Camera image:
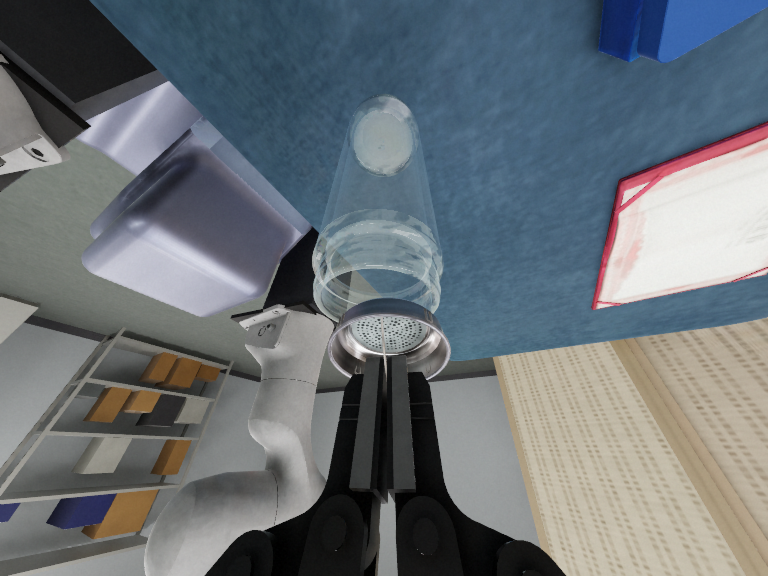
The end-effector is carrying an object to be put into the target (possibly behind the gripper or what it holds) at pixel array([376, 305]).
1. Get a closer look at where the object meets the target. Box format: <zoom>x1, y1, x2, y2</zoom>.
<zoom>220, 150, 490, 420</zoom>
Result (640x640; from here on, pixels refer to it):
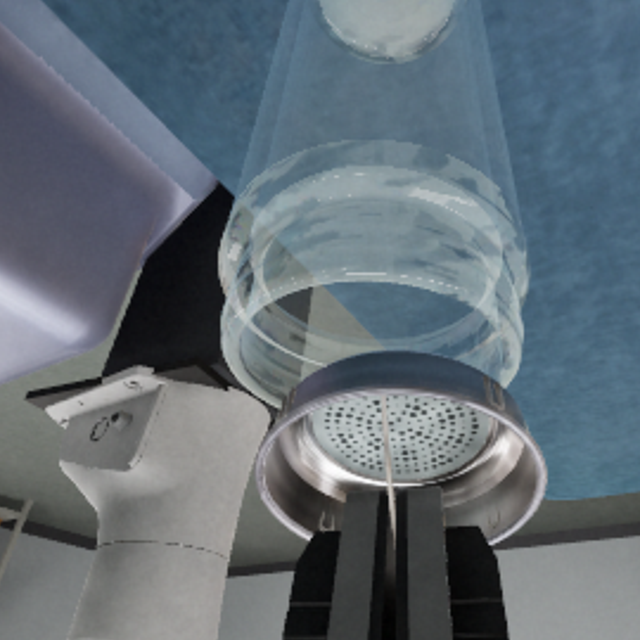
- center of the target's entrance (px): x=371, y=368
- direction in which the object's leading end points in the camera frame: [0.04, -0.63, 0.77]
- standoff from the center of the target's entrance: 9.1 mm
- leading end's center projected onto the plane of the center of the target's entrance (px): x=401, y=385
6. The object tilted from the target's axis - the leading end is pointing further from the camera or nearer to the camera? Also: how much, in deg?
15 degrees further
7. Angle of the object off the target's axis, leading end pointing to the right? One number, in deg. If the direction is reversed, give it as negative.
1
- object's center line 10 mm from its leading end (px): x=399, y=467
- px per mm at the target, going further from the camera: 2.6
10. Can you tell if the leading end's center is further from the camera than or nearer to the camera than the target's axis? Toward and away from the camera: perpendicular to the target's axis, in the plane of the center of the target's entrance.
further
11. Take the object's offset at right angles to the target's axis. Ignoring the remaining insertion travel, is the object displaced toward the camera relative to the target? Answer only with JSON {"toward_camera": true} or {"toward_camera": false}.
{"toward_camera": false}
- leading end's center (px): x=400, y=425
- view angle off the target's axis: 59 degrees
